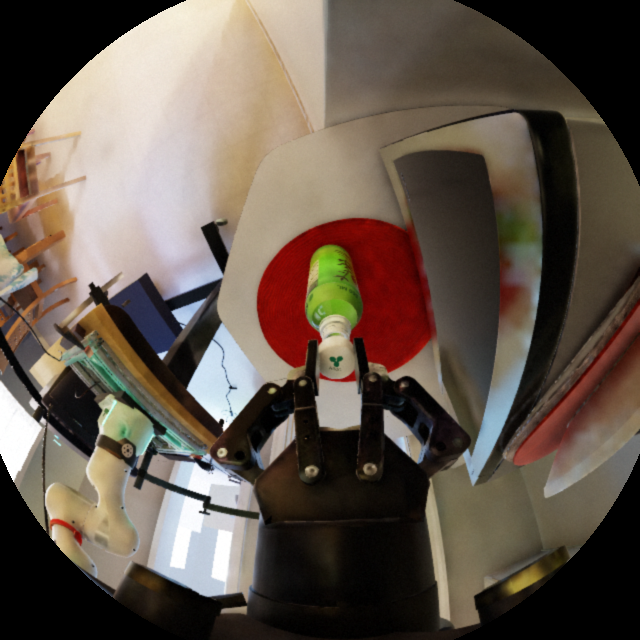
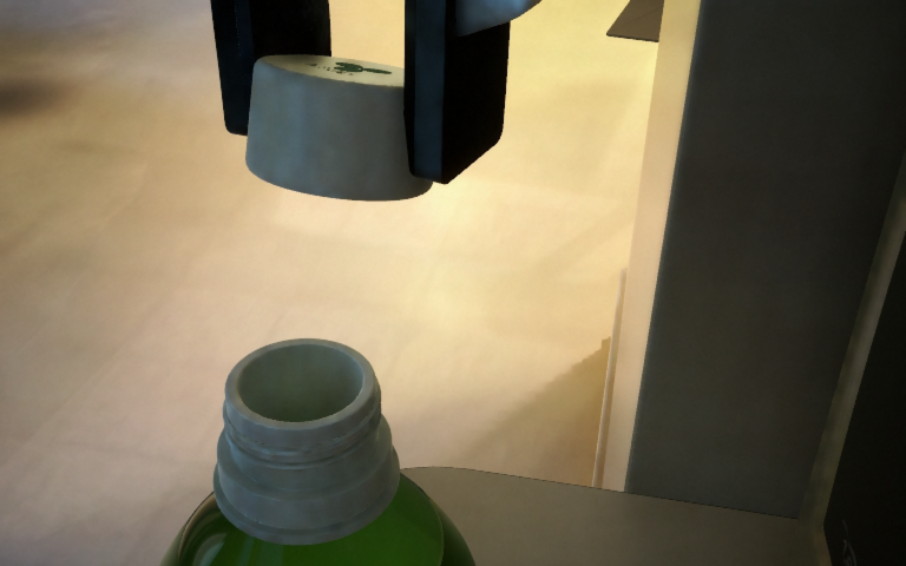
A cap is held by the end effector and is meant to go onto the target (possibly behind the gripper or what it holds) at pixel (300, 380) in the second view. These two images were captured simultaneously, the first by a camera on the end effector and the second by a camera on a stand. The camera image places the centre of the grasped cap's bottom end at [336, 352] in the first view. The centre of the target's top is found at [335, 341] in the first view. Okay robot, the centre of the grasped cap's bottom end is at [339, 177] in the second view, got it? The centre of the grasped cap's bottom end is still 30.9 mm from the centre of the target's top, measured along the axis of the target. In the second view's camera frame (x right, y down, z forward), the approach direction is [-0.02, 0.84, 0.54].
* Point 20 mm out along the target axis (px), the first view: [336, 356]
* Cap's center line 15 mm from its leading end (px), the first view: [336, 361]
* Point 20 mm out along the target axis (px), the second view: [293, 278]
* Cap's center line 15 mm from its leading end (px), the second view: [349, 84]
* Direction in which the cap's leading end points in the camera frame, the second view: [-0.14, 0.94, 0.31]
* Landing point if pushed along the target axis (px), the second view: [345, 334]
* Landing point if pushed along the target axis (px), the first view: [334, 329]
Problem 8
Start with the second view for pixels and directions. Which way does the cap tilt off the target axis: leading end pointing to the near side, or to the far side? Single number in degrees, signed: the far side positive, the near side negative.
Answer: -12.8
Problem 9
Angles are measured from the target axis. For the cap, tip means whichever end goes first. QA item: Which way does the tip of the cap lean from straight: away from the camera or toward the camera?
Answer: The tip leans 12.8° toward the camera.
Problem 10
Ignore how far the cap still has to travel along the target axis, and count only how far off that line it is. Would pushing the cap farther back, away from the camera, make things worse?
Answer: Yes
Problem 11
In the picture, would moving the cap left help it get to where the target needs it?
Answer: Yes
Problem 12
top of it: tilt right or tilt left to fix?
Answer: left
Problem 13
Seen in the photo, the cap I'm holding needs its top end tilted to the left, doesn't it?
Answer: Yes
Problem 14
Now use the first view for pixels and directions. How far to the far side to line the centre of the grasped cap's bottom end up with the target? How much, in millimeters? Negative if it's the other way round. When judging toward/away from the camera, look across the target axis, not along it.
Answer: 14.7
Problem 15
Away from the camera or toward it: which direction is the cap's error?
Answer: Toward the camera.
